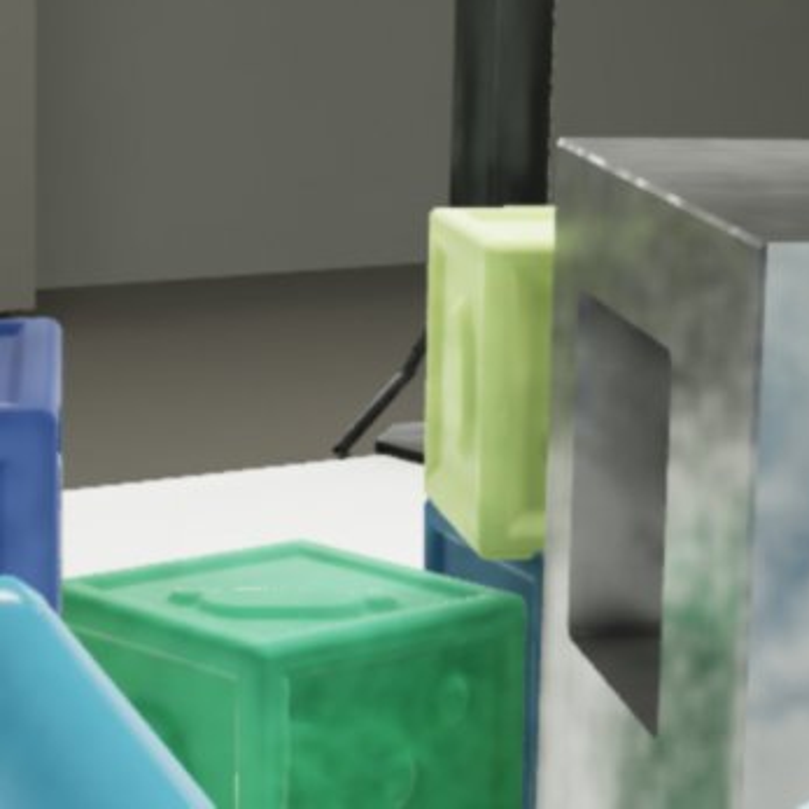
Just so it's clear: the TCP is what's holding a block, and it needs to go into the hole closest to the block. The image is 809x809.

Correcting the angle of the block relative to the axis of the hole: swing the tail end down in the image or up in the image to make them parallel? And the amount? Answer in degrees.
Down, 0.8°
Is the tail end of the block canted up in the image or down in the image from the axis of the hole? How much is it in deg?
Up, 0.8°
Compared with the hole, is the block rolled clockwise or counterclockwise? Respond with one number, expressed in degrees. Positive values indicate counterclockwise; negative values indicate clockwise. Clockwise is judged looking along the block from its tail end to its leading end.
-3.0
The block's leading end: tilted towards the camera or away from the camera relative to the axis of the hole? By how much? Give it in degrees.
Towards, 4.5°
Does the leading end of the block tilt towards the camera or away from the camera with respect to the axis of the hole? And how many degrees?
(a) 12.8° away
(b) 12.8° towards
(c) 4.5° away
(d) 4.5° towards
d
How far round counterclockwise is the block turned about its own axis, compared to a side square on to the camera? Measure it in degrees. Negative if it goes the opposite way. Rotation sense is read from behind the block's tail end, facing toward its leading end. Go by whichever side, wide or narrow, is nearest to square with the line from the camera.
-17.0
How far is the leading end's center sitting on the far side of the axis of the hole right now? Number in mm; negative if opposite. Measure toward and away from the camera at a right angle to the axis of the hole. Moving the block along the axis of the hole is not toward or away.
-21
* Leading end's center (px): (60, 557)
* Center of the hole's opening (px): (616, 503)
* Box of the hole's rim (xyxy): [566, 286, 672, 742]
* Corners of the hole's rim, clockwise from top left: (578, 286), (672, 351), (657, 742), (566, 635)
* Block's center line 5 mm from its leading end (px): (22, 558)
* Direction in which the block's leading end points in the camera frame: [0.99, 0.00, 0.16]
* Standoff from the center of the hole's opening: 81 mm
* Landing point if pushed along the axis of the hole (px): (654, 543)
